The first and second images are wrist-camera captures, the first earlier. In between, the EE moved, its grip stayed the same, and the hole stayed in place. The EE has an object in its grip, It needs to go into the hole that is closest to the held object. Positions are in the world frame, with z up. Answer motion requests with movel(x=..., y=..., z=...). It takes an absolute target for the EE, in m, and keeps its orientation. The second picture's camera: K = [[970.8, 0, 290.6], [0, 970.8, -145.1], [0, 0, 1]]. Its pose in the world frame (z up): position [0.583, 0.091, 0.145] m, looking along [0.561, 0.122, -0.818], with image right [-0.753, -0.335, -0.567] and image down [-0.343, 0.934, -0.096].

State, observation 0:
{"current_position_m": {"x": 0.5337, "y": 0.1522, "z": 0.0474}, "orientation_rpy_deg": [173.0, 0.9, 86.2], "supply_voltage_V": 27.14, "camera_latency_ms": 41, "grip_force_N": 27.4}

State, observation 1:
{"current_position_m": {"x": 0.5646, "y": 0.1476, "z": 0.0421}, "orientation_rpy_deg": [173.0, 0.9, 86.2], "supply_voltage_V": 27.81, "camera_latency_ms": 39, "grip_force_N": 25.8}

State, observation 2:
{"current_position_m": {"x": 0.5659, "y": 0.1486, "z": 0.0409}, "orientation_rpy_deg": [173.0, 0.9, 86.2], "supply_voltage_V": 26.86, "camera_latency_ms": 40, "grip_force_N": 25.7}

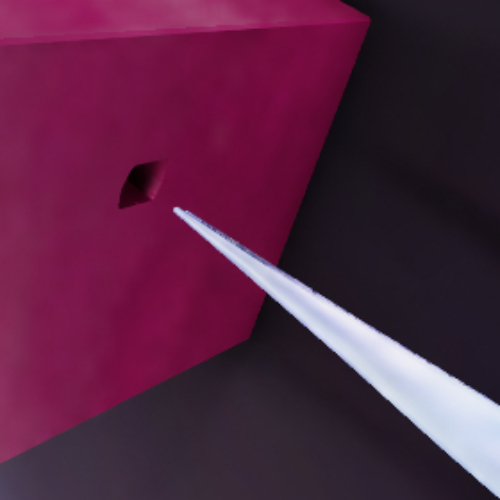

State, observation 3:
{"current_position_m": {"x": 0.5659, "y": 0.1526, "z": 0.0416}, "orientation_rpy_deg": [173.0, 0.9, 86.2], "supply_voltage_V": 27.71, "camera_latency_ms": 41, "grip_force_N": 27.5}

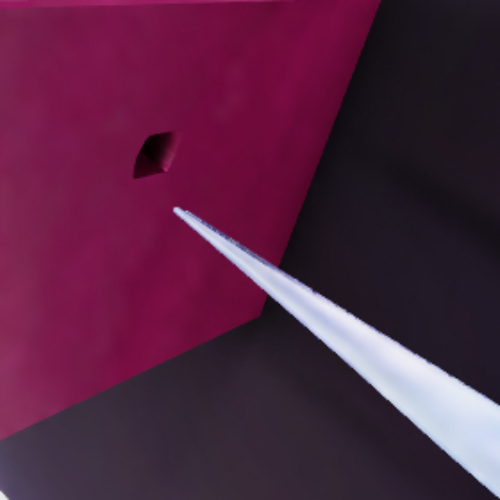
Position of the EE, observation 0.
{"x": 0.5337, "y": 0.1522, "z": 0.0474}
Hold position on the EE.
movel(x=0.5659, y=0.1526, z=0.0416)
